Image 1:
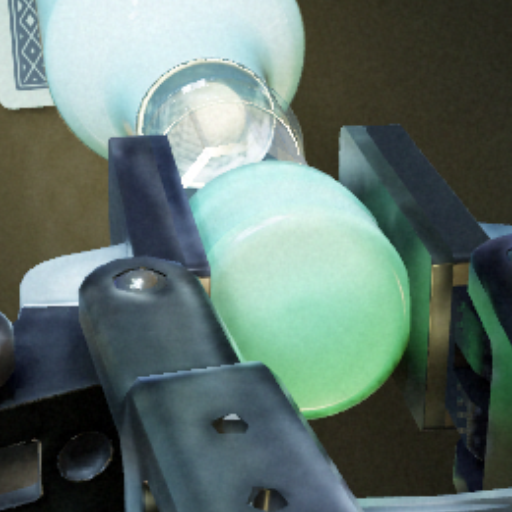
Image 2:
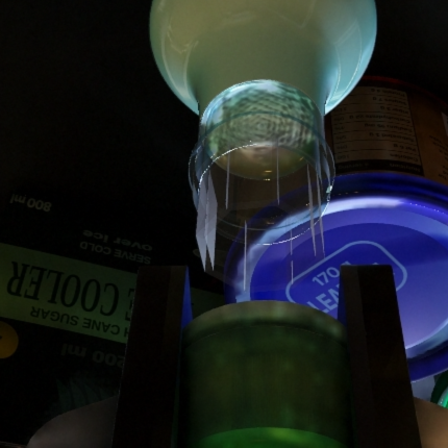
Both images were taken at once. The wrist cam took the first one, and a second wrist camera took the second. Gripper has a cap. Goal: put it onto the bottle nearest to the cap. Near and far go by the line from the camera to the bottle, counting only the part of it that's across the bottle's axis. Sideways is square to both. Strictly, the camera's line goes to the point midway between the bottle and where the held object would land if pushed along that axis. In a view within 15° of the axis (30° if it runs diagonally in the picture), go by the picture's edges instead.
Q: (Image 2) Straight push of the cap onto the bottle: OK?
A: No. Tilt the cap's back end 10° closer to the camera, pivoting on its leading end. Shift the cap 2 mm closer to the camera. Then slide it straight on.
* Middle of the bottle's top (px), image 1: [243, 207]
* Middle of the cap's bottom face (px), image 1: [269, 261]
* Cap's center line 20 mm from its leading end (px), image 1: [303, 317]
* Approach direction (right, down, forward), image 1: [-0.05, -0.35, 0.94]
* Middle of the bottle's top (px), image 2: [260, 248]
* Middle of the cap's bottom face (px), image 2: [263, 349]
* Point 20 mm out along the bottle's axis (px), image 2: [260, 343]
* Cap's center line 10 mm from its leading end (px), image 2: [265, 412]
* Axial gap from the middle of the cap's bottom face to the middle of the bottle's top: 20 mm
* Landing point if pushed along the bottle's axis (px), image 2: [263, 256]
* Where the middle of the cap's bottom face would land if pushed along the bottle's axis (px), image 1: [239, 195]
